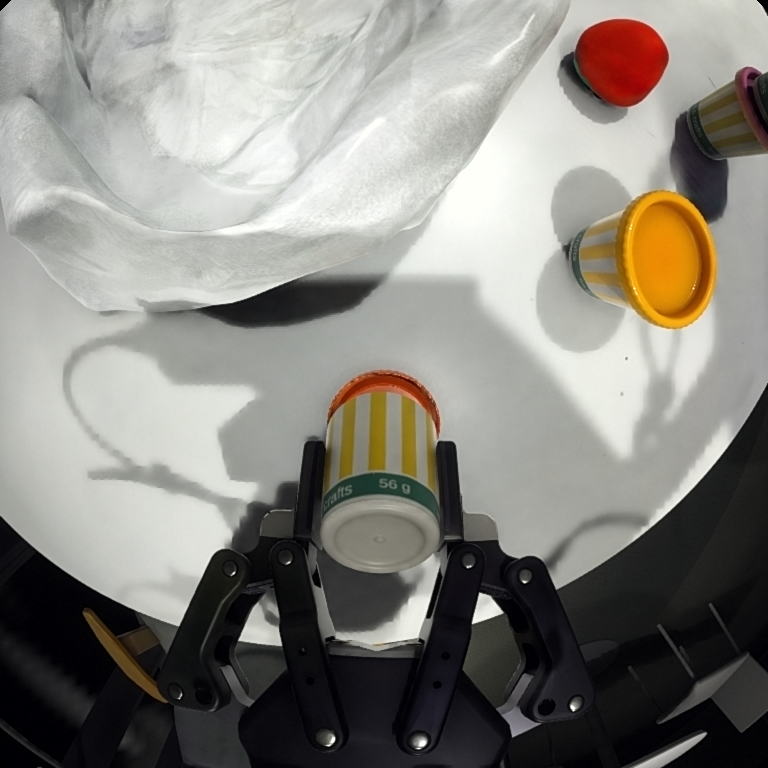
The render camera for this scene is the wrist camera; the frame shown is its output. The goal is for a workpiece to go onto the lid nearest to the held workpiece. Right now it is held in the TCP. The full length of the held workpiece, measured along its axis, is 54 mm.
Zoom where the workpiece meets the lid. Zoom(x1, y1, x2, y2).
zoom(210, 330, 510, 630)
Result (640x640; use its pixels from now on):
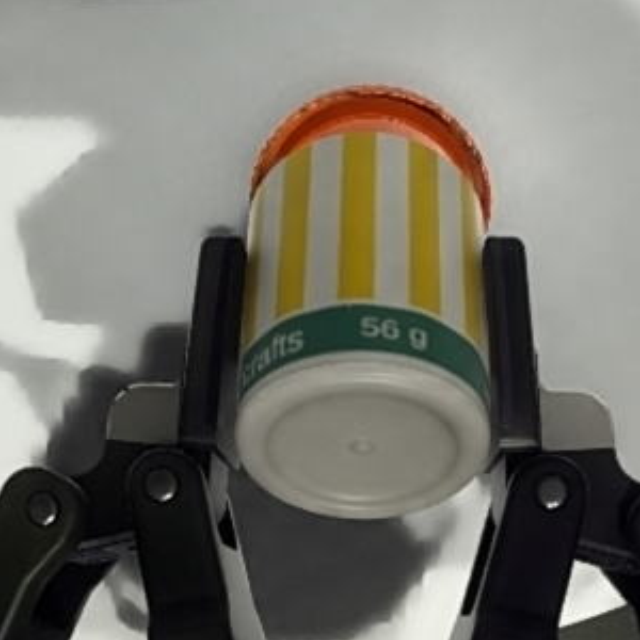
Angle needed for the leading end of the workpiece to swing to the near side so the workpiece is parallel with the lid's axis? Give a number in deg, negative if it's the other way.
-13
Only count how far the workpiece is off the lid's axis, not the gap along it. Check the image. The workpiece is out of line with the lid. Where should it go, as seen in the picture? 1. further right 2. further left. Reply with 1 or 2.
1
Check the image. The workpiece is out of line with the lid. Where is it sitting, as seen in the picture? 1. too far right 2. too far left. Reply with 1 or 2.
2
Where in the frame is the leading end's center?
(365, 232)
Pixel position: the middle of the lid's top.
(370, 210)
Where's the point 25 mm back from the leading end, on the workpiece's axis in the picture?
(364, 320)
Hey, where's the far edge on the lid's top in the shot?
(368, 298)
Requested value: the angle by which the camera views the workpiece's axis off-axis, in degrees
38
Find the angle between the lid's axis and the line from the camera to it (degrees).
23
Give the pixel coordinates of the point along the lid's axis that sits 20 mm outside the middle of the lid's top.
(369, 250)
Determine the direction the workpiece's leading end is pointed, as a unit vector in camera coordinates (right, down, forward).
[0.01, -0.48, 0.87]
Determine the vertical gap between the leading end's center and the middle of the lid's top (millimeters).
11.4
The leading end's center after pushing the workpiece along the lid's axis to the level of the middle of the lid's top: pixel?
(366, 210)
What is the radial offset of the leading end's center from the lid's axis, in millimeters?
0.8
